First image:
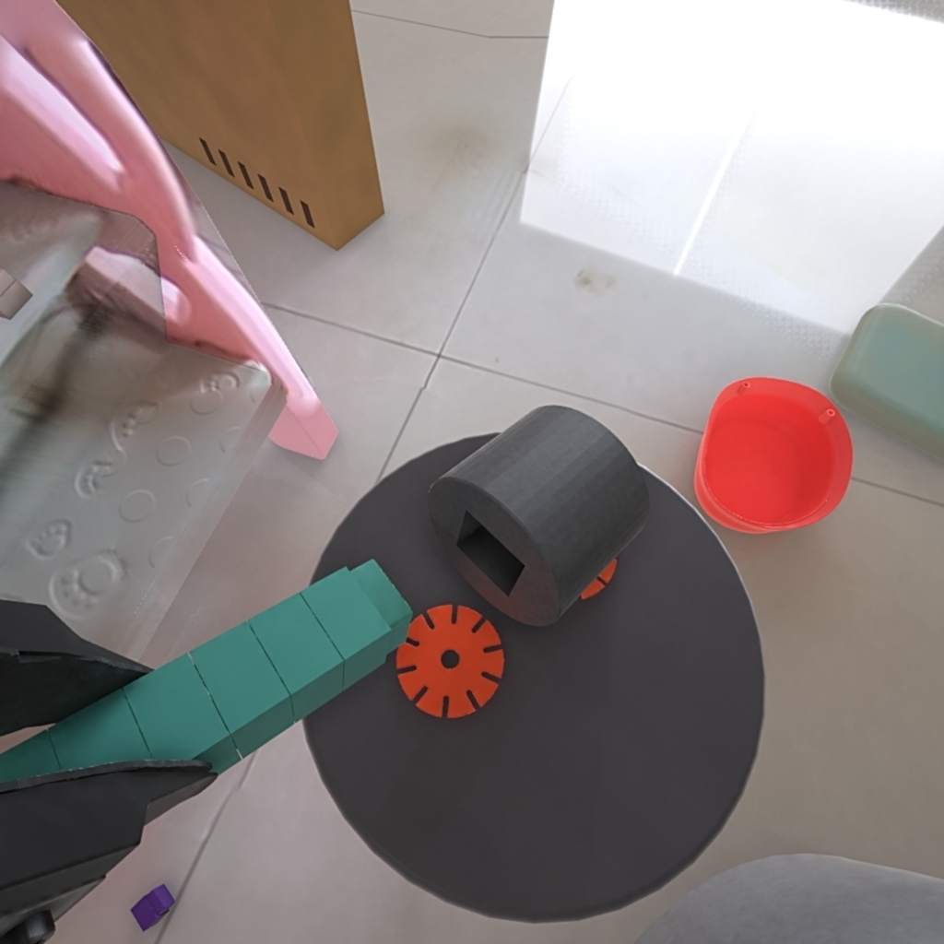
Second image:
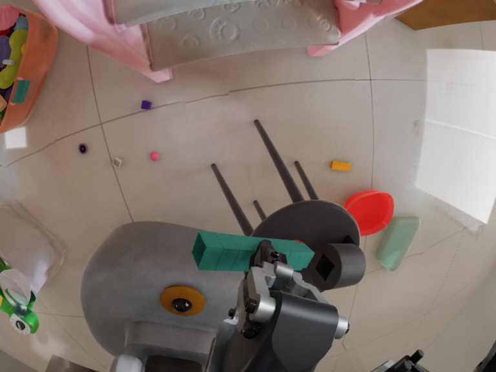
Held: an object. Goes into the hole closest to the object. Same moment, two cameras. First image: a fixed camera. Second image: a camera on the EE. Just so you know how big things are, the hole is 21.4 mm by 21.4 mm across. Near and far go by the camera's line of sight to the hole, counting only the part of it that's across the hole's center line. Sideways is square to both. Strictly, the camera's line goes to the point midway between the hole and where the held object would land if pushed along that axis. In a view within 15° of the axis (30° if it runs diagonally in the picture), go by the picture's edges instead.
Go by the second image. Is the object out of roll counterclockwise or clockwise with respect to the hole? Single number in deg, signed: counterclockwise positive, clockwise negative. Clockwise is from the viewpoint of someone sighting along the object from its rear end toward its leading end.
+3
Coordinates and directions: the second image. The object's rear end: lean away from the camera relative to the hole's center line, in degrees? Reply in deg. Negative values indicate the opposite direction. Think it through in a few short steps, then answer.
Leading end at (305, 255)
50 mm back along its center line: (265, 254)
If it were straight, that would be at (260, 255)
The difference has a component of 4.5 px towards the camera
At about 0.56 px/mm, that's 4.5 / 0.56 = 8.0 mm
Its rear end leans asin(8.0 / 50) = 9° that way, so its leading end points away from the camera
So: -9
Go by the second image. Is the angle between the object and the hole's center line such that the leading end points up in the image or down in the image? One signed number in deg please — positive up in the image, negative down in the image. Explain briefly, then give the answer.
Leading end at (305, 255)
50 mm back along its center line: (265, 254)
If it were straight, that would be at (260, 255)
The difference has a component of 0.9 px up in the image
At about 1.14 px/mm, that's 0.9 / 1.14 = 0.8 mm
Its rear end leans asin(0.8 / 50) = 1° that way, so its leading end points down in the image
So: -1
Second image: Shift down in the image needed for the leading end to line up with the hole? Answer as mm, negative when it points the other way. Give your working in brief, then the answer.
Leading end at (305, 255), hole at (324, 267)
Gap along the axis ≈ 26.0 mm
Pushed straight in, it lands at (324, 254)
Its miss has a component of 12.2 px up in the image
Scale that way ≈ 0.94 px/mm
Offset = 12.2 / 0.94 = 13.0 mm
So: +13.0
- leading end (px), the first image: (390, 600)
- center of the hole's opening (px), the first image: (487, 554)
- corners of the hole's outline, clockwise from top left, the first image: (466, 509), (525, 565), (508, 597), (456, 545)
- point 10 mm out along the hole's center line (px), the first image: (462, 577)
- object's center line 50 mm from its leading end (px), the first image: (199, 717)
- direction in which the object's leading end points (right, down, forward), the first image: [0.75, -0.38, 0.53]
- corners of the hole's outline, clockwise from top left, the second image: (323, 253), (334, 265), (325, 281), (314, 268)
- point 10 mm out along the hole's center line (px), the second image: (317, 267)
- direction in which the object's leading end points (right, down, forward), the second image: [0.82, 0.21, 0.53]
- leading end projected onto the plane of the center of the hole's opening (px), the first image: (458, 543)
